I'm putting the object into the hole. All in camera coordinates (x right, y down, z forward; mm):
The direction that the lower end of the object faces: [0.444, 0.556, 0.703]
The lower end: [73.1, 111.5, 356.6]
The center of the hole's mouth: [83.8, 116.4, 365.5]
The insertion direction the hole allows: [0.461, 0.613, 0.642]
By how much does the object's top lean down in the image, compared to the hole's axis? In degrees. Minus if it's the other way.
5

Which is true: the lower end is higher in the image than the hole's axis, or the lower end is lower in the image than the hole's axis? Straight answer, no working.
Lower

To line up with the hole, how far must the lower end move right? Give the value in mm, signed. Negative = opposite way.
5

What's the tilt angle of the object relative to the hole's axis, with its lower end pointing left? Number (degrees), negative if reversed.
1
